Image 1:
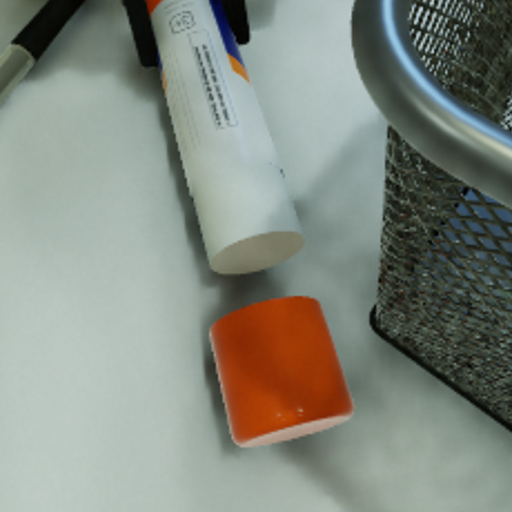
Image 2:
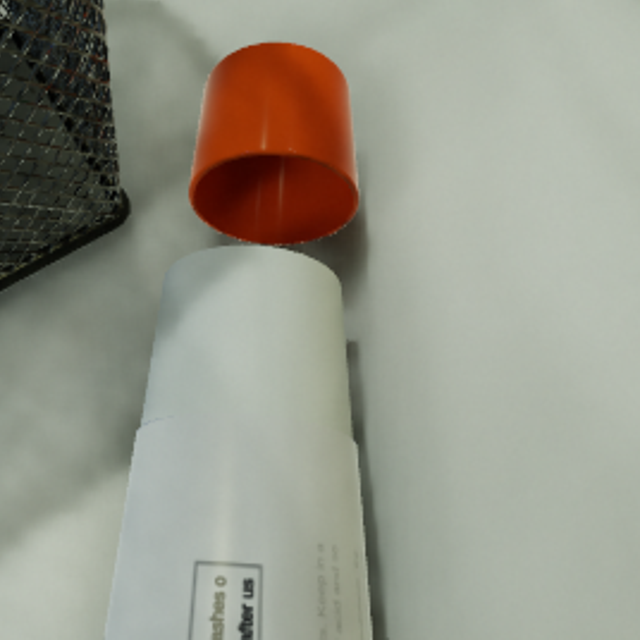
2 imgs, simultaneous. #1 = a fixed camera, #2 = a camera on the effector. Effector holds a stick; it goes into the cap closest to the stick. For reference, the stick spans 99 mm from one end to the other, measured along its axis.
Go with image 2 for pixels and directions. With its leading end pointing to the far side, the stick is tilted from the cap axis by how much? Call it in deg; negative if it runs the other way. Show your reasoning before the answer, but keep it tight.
If it were straight, the stick would be seen about 66° from end-on
It's seen about 64° from end-on
Its rear end leans 66 - 64 = 2° to the near side, so its leading end points to the far side
Final answer: 2
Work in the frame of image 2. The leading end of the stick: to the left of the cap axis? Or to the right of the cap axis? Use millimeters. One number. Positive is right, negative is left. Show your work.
Leading end at [251, 290], cap at [272, 204]
Gap along the axis ≈ 15.6 mm
Pushed straight in, it lands at [256, 197]
Its miss has a component of 16.1 px left
Scale that way ≈ 6.26 px/mm
Offset = 16.1 / 6.26 = 2.6 mm
Final answer: -2.6
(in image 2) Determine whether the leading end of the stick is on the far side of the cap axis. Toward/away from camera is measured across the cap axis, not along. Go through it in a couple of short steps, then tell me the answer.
Image 2: leading end at [251, 290], cap at [272, 204]
Image 1: leading end at [257, 254], cap at [264, 318]
Let g be the gap along the axis, d the offset away from image 2's camera, and s the offset to the right in image 2
s ≈ -2.6 mm
In image 2 it looks 12.1 mm out along the axis: 0.84 g + 0.54 d + 0.01 s = 12.1
In image 1 it looks 15.4 mm out along the axis: 0.96 g - 0.27 d + 0.01 s = 15.4
Solving: g = 15.6 mm, d = -1.8 mm
Final answer: No
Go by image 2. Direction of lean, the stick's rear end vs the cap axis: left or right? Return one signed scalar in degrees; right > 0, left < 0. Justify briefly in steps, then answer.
Leading end at [251, 290]
30 mm back along its center line: [240, 561]
If it were straight, that would be at [236, 561]
The difference has a component of 4.5 px right
At about 9.59 px/mm, that's 4.5 / 9.59 = 0.5 mm
Its rear end leans asin(0.5 / 30) = 1° that way, so its leading end points left
Final answer: 1
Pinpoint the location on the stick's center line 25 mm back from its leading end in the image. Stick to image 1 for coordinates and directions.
[232, 170]
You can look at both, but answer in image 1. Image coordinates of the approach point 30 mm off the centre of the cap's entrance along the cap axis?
[234, 209]
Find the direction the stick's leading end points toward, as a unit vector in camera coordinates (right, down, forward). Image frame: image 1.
[0.23, 0.82, -0.52]
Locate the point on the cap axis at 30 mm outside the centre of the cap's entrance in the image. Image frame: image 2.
[265, 406]
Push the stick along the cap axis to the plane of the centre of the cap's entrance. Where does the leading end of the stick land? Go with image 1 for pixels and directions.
[275, 313]
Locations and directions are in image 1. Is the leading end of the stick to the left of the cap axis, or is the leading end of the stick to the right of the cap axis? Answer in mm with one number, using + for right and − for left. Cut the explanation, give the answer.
2.7
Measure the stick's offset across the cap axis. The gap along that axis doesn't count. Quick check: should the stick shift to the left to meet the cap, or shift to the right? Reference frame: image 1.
It should shift to the left.
